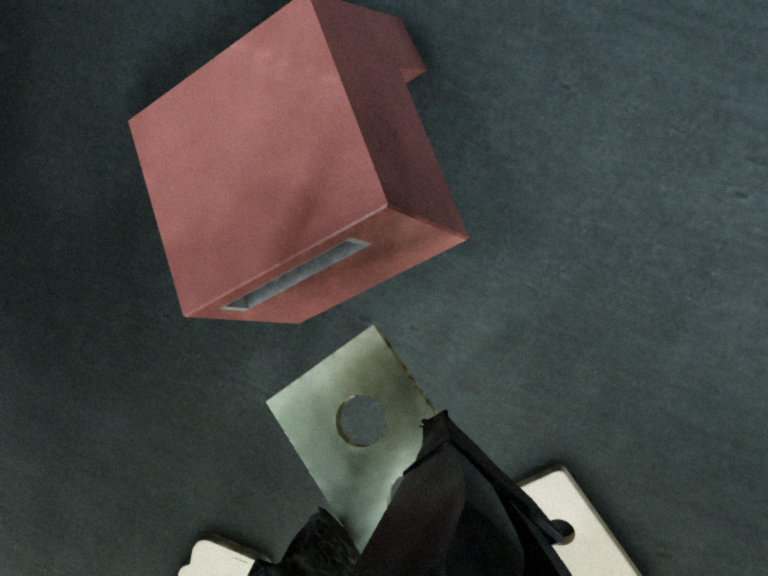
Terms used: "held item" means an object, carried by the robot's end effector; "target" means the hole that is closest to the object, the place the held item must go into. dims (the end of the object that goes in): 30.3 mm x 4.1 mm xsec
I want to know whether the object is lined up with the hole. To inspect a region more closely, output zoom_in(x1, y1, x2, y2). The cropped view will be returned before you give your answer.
zoom_in(80, 130, 490, 540)
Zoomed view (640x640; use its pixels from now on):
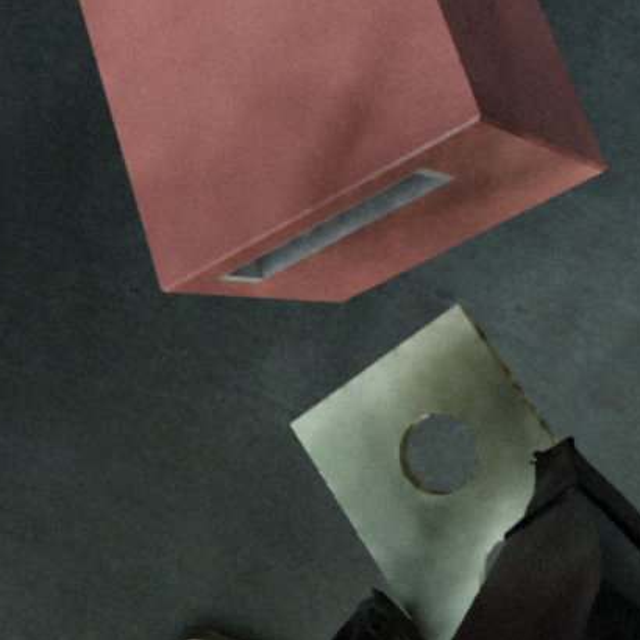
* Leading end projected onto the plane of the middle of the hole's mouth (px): (333, 234)
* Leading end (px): (376, 363)
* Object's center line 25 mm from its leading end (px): (473, 512)
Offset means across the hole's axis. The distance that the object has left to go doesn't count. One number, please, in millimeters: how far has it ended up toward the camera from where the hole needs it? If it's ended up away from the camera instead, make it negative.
-2.3 mm
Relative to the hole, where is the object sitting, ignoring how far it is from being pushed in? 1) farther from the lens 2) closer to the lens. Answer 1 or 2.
1
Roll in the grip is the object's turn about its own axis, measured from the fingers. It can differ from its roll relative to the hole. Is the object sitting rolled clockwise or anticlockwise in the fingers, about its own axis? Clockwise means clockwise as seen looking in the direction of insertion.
Clockwise
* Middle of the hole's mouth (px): (334, 229)
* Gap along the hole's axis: 20.5 mm
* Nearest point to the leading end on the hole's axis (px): (377, 360)
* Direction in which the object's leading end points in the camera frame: [-0.56, -0.80, 0.22]
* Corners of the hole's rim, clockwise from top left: (225, 275), (415, 172), (446, 181), (263, 278)
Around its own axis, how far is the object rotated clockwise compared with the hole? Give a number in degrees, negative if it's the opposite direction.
14
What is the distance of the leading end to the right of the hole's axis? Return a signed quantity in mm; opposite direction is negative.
-0.3
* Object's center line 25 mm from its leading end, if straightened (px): (432, 533)
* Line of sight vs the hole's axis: 72°
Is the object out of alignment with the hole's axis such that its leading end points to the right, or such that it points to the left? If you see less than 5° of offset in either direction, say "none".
Left
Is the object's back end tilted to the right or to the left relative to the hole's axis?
Right
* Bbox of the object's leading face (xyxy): [288, 301, 463, 423]
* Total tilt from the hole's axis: 14°
